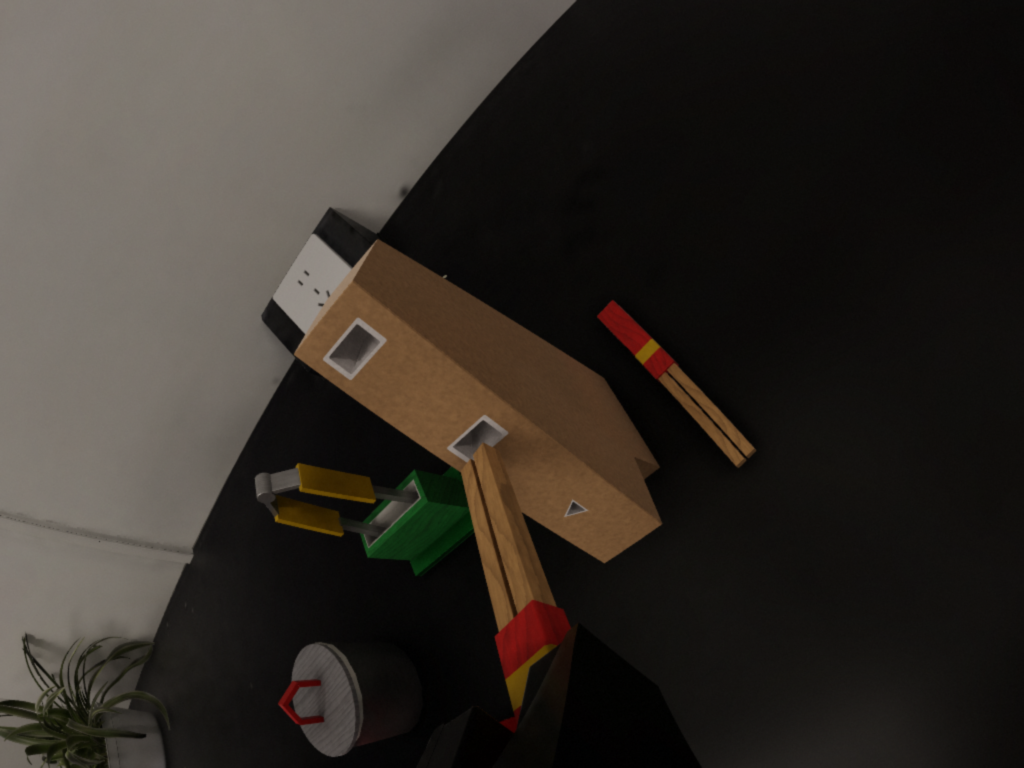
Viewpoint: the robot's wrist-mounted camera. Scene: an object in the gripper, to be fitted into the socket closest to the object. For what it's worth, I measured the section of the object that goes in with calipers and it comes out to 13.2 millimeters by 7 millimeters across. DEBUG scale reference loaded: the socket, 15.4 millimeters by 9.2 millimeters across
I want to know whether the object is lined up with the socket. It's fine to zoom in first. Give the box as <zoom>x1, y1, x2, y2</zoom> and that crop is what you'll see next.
<zoom>350, 360, 580, 590</zoom>
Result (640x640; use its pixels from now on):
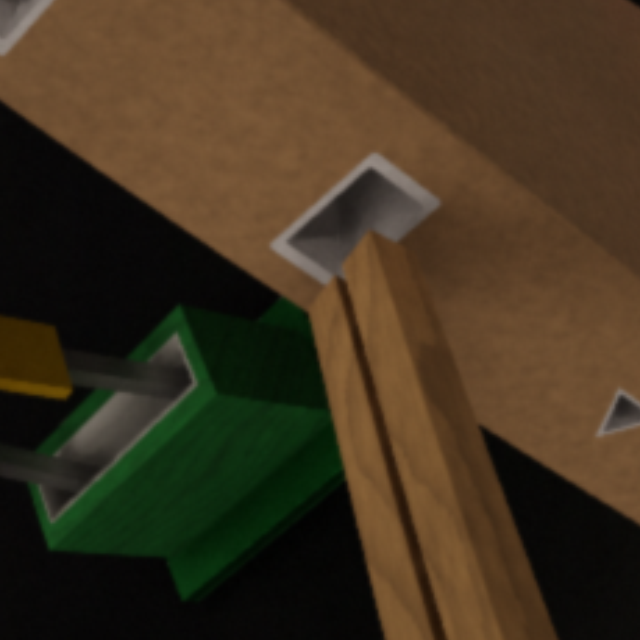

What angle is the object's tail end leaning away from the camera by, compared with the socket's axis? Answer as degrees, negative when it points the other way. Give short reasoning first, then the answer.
If it were straight, the object would be seen about 40° from end-on
It's seen about 34° from end-on
Its tail end leans 40 - 34 = 6° towards the camera, so its leading end points away from the camera
Final answer: -6

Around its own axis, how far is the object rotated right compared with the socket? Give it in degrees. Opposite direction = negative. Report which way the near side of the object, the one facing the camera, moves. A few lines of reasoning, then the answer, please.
Across its leading end, its midline runs from (330, 321) to (393, 240)
Matched to the socket, that would run from (324, 318) to (398, 243)
So it's rolled about 7° left
Final answer: -7

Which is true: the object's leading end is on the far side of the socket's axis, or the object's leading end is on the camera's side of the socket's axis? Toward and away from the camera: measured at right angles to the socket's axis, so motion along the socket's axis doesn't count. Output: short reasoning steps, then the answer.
Leading end at (361, 281), socket at (354, 224)
Gap along the axis ≈ 8.2 mm
Pushed straight in, it lands at (359, 238)
Its miss has a component of 14.0 px away from the camera
Scale that way ≈ 6.41 px/mm
Offset = 14.0 / 6.41 = 2.2 mm
Final answer: far side

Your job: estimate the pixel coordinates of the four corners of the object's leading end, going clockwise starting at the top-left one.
(369, 227), (417, 252), (354, 332), (306, 309)

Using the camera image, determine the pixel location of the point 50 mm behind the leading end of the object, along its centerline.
(449, 577)

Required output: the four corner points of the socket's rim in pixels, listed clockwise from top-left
(284, 241), (370, 166), (425, 207), (339, 279)

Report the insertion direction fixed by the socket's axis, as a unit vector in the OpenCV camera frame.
[-0.09, -0.52, 0.85]

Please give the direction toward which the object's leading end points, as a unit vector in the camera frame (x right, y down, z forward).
[-0.21, -0.41, 0.89]

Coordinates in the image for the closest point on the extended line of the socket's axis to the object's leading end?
(357, 267)

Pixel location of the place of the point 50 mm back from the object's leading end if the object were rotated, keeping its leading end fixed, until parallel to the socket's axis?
(383, 625)

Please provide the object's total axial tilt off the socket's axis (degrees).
10°
